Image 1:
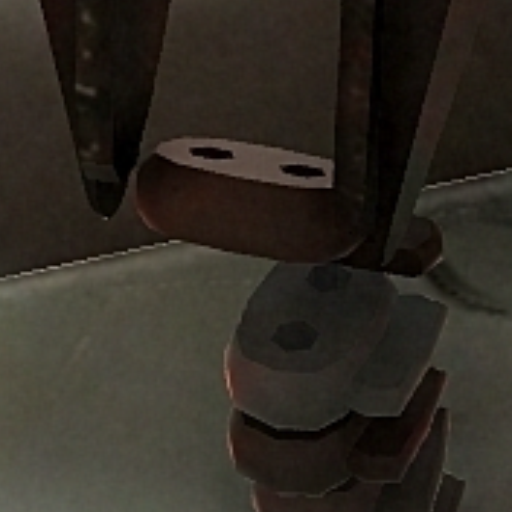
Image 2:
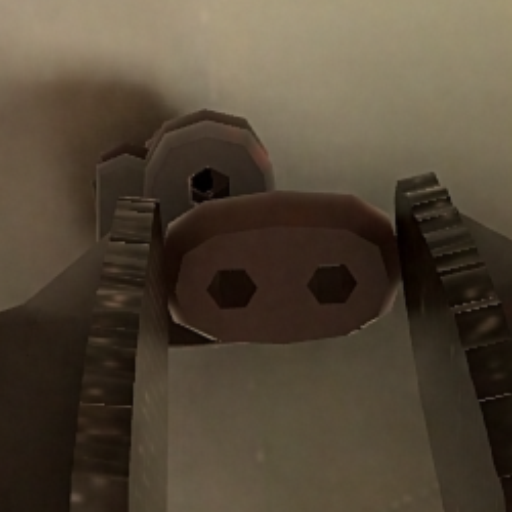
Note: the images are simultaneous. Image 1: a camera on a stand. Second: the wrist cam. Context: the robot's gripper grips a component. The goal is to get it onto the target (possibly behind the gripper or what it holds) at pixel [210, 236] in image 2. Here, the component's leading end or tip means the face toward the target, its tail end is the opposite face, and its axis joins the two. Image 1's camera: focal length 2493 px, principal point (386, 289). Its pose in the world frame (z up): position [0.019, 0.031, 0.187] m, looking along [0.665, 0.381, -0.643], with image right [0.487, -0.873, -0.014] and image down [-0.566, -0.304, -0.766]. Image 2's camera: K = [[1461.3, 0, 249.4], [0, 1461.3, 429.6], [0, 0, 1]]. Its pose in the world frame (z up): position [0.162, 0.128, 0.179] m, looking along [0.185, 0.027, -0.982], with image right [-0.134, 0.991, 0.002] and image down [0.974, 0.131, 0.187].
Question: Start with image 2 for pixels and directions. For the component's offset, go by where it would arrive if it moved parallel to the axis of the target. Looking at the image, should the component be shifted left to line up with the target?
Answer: Yes

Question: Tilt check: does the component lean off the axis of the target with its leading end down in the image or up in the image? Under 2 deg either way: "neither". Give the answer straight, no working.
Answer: up

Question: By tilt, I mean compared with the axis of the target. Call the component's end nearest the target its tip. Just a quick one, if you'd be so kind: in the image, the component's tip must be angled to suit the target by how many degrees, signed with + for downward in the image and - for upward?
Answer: +23°

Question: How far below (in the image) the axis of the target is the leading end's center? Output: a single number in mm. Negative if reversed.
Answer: 0.9

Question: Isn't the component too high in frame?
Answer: No
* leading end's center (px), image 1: (249, 235)
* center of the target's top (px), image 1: (312, 306)
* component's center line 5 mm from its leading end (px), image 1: (254, 184)
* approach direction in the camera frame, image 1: [0.01, 0.77, 0.64]
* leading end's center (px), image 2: (278, 250)
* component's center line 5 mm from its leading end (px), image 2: (281, 275)
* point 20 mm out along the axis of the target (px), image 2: (205, 249)
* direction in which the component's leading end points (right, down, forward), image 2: [-0.02, -0.56, 0.83]
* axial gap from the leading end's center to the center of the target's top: 6.0 mm
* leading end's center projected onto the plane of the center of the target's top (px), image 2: (277, 246)
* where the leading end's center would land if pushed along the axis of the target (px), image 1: (252, 284)

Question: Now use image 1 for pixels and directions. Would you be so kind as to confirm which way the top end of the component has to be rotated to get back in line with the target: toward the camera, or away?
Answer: Toward

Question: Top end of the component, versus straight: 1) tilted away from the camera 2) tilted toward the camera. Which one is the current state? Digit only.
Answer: 1
